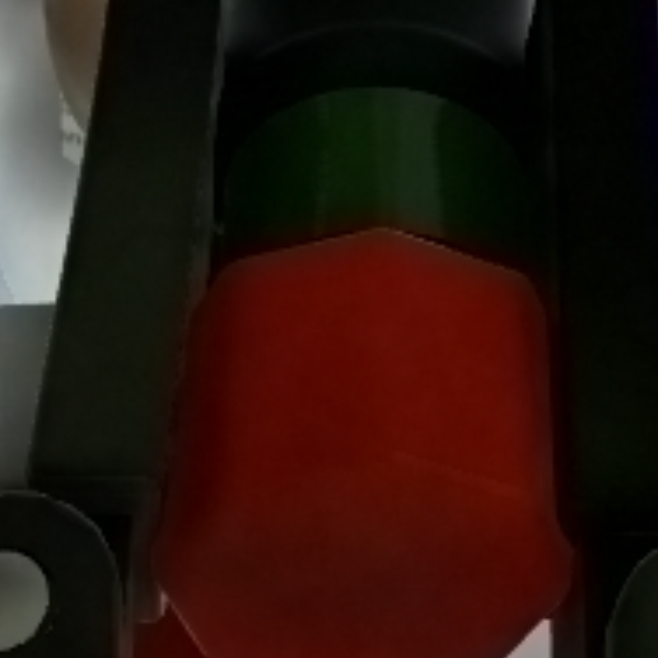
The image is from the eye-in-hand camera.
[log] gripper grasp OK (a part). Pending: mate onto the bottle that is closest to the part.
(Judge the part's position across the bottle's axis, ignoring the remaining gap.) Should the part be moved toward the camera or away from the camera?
away from the camera
